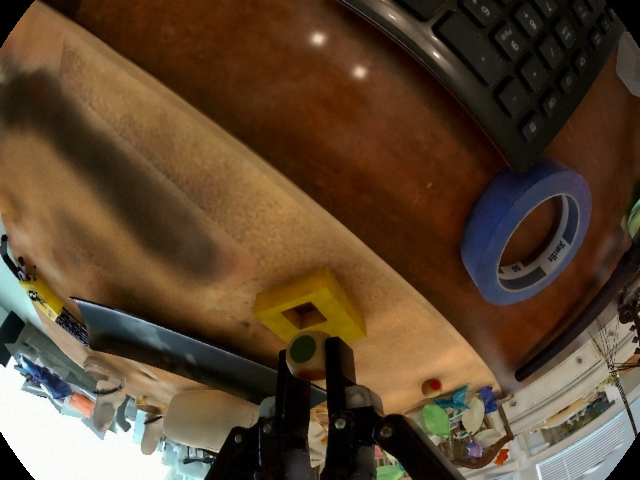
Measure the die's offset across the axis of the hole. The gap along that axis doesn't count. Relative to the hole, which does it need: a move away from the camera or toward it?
away

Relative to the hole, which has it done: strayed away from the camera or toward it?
toward

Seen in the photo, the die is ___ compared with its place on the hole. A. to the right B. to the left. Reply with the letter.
A

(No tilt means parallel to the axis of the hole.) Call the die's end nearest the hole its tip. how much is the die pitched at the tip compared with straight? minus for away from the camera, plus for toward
+4°
